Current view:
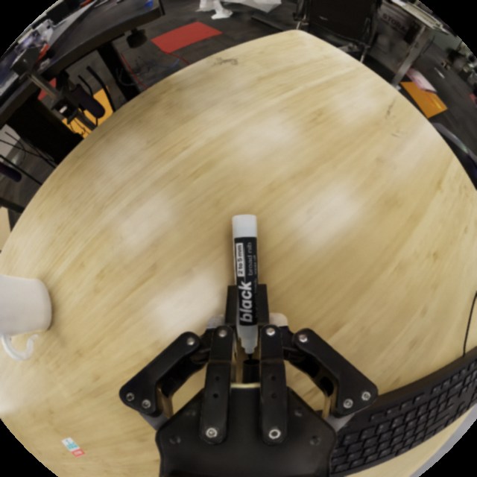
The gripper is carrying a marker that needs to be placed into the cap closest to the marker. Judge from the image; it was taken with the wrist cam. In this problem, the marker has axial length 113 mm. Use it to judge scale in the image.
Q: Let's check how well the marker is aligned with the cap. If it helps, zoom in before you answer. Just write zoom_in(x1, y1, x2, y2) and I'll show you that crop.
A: zoom_in(200, 290, 300, 390)
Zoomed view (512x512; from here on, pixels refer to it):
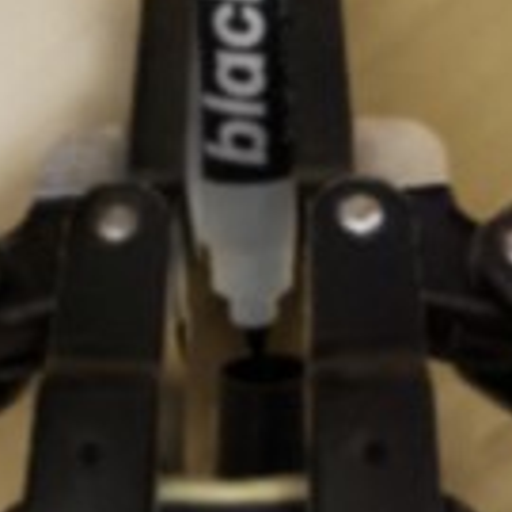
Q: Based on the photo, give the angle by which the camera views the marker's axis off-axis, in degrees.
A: 62.3
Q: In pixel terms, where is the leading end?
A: (255, 357)
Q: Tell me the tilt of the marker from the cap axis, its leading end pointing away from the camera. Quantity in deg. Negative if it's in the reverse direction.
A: 4.9
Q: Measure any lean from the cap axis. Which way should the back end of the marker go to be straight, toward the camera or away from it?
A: Away from the camera, by 4.9°.
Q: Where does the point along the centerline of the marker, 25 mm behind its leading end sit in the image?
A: (251, 213)
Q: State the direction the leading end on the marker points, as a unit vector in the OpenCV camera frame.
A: [0.04, 0.99, -0.11]
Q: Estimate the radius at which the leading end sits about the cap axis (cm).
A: 0.22
